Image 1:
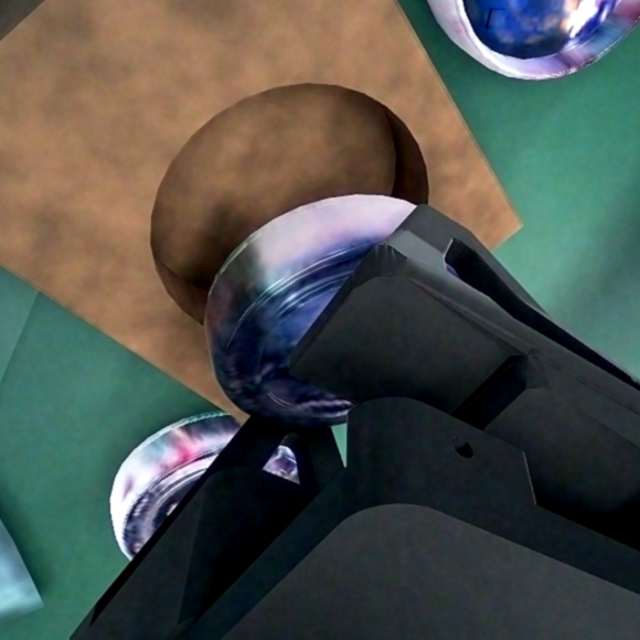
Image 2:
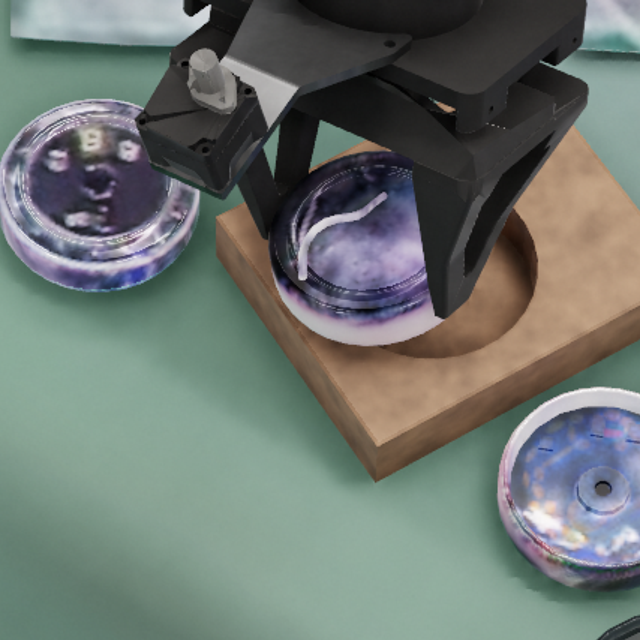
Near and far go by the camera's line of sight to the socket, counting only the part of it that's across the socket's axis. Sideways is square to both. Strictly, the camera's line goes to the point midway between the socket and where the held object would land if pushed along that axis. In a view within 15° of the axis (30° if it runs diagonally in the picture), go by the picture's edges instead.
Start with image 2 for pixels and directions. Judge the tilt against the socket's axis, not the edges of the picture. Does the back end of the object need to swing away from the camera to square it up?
No
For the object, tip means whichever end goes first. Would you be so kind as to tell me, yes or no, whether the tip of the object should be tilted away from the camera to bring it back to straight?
Yes
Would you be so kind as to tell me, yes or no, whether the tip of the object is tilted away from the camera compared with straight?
No
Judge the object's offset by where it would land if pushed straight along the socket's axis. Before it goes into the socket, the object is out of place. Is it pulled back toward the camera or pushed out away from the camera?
Pulled back
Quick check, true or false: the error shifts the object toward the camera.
True
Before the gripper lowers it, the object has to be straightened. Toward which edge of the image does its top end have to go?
Right
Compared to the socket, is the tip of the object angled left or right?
Right.
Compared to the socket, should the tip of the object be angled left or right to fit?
Left.
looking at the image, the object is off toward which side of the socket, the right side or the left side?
the left side
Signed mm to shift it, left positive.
-15.8 mm
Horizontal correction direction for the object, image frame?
right
